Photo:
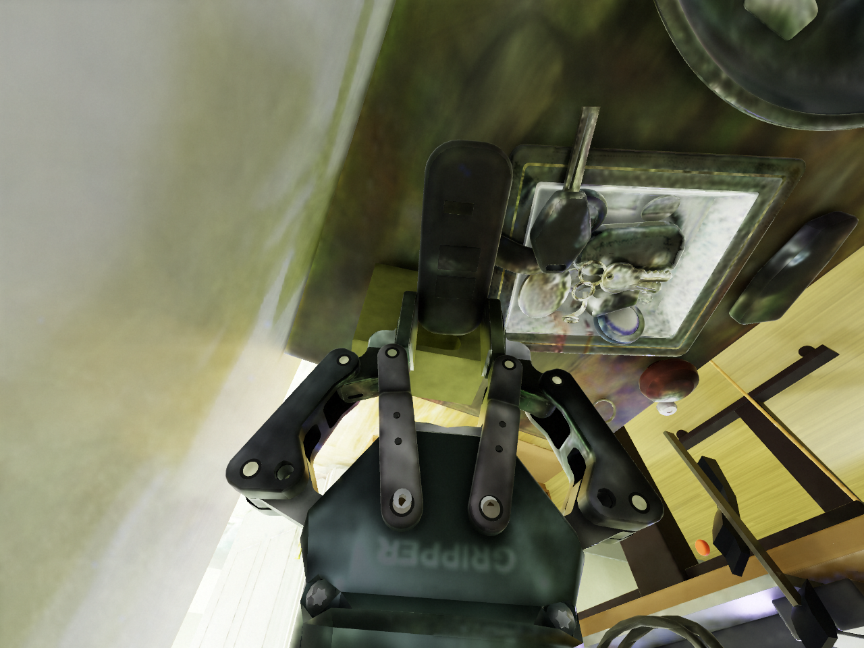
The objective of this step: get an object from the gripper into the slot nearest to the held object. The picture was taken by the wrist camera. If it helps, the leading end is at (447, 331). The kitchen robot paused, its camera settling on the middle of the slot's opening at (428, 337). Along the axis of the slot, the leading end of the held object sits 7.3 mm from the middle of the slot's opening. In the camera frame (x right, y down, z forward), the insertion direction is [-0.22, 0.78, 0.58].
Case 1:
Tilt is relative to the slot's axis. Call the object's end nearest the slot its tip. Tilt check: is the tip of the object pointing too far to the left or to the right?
right
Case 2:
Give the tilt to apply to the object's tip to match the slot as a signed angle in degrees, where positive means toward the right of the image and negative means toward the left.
-8.2°
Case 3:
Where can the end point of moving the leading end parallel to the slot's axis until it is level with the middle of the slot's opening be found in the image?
(443, 341)
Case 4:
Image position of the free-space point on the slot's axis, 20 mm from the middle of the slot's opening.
(436, 309)
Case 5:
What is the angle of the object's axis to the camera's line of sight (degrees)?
52.9°
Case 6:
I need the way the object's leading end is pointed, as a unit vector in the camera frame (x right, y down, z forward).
[-0.08, 0.80, 0.59]
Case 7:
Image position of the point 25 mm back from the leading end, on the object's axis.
(452, 292)
